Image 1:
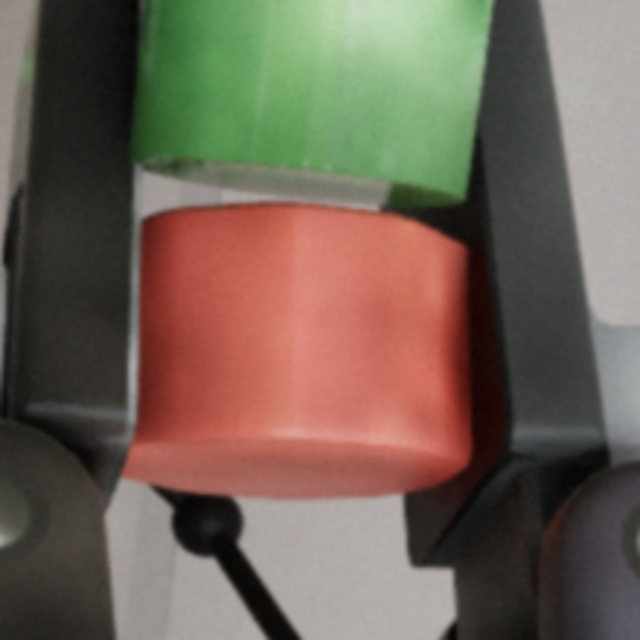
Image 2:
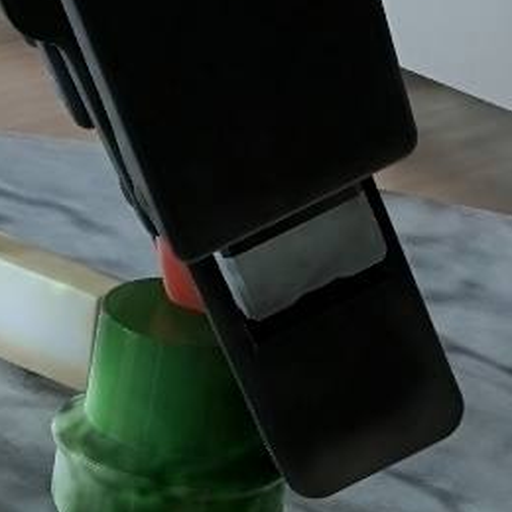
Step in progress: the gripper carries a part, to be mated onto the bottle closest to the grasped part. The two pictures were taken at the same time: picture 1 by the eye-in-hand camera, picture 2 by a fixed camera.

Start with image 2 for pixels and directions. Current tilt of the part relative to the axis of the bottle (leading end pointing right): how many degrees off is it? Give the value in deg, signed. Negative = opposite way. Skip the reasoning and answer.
15
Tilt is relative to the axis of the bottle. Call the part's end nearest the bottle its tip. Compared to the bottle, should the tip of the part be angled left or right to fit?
Left.
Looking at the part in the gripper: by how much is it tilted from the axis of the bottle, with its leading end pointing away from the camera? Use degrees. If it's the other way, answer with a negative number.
2
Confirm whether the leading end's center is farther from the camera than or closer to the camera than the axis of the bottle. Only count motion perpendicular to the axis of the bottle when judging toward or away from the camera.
farther
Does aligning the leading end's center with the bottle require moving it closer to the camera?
yes
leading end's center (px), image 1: [285, 256]
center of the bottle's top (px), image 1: [296, 185]
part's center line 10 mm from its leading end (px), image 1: [280, 406]
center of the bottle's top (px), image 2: [191, 310]
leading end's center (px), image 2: [266, 273]
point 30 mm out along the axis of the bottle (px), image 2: [221, 57]
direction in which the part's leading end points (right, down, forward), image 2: [0.14, 0.91, 0.39]
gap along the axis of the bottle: 3.9 mm
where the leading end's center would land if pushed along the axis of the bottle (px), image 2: [262, 305]
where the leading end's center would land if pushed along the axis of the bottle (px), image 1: [292, 197]
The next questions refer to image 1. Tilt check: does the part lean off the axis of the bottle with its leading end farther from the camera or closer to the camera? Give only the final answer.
farther
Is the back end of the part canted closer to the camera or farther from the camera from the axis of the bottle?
closer
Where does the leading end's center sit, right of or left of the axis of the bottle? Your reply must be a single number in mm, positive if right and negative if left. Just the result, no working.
-0.2
